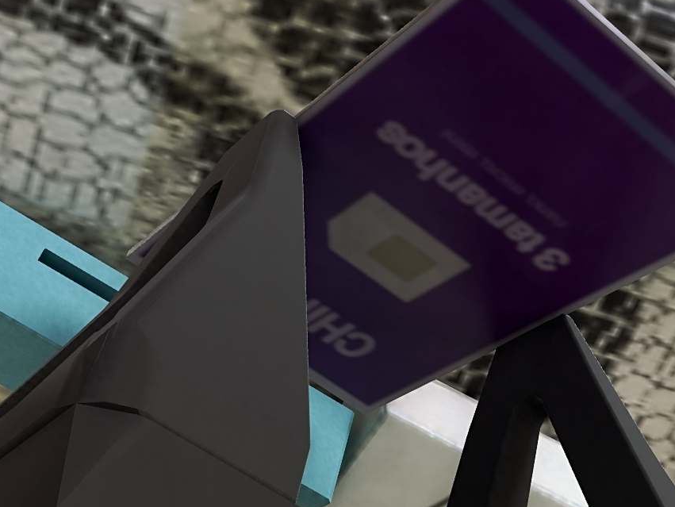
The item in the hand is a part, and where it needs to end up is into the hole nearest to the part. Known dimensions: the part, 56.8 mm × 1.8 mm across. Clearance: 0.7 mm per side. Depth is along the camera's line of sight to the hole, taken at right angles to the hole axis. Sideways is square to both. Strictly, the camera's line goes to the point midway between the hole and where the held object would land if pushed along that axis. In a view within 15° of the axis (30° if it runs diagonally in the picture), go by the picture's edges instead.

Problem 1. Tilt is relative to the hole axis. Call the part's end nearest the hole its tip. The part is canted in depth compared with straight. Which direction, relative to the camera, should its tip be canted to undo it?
Away from the camera
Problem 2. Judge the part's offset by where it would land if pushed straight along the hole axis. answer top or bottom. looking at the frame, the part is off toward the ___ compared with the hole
bottom
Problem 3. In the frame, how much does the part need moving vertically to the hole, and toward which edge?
10.8 mm, toward the top edge
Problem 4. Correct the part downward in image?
No
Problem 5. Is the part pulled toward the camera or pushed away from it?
pushed
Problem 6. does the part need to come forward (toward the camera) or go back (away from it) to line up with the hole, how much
forward, 1.8 mm
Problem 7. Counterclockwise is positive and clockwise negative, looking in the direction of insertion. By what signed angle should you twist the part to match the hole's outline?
-3°
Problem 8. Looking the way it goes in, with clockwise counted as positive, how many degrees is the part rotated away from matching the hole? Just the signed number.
-3
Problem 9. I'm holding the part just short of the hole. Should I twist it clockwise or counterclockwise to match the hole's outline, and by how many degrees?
Clockwise, 3 degrees.
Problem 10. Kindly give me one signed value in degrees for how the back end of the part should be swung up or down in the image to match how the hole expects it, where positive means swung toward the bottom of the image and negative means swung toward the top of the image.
-5°
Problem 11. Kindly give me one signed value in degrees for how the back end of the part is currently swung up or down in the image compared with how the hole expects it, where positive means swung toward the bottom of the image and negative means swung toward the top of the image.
+5°
